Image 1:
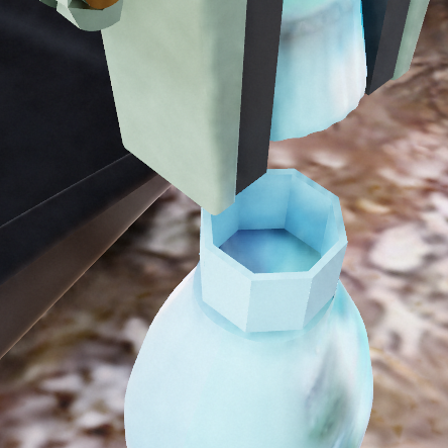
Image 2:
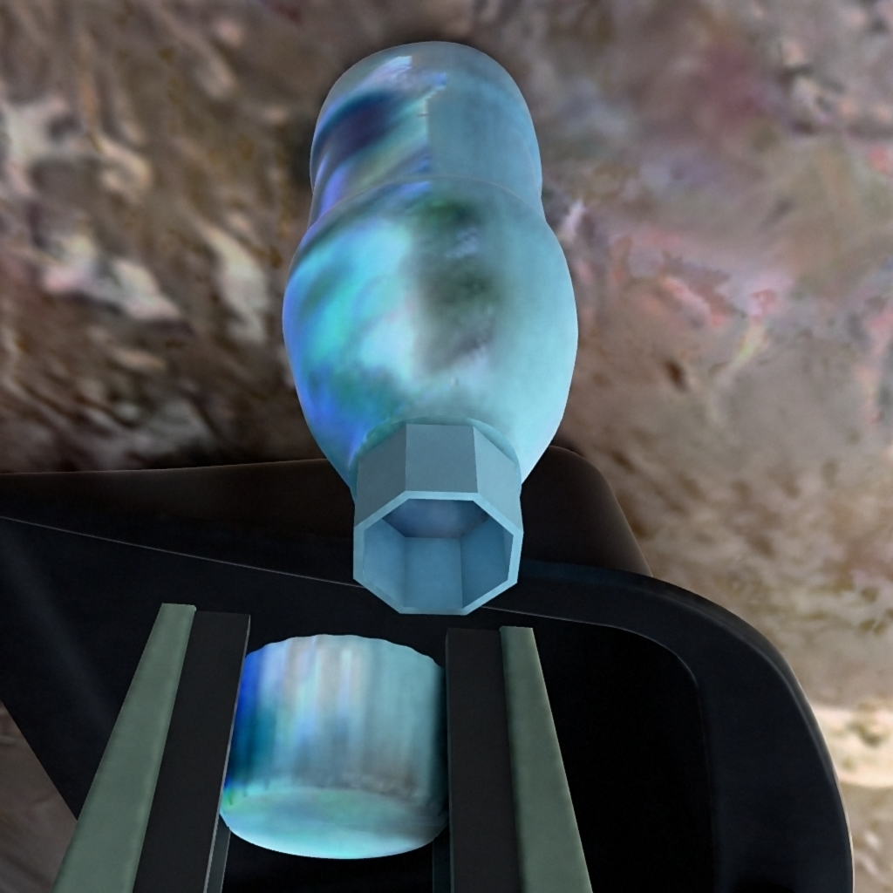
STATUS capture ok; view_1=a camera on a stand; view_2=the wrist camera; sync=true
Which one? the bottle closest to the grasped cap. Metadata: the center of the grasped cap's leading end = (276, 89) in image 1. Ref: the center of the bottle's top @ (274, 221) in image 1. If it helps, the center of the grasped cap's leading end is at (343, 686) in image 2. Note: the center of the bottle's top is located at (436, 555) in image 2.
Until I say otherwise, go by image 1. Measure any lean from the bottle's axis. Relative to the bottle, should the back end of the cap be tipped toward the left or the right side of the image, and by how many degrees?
Toward the right side, 12 degrees
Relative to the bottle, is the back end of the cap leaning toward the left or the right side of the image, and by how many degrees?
Toward the left side, 12 degrees
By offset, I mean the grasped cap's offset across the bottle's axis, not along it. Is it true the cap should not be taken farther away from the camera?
Yes
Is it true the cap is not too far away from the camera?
No
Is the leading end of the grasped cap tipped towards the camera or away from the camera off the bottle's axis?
towards
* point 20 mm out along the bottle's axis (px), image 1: (285, 141)
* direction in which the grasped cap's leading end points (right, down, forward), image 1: [0.07, 0.78, 0.63]
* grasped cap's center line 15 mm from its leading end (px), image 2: (335, 789)
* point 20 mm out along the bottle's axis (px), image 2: (438, 658)
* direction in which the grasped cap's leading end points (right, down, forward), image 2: [0.01, -0.79, 0.62]
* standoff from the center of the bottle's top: 15 mm
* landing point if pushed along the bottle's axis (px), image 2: (349, 608)
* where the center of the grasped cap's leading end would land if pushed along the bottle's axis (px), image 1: (269, 149)
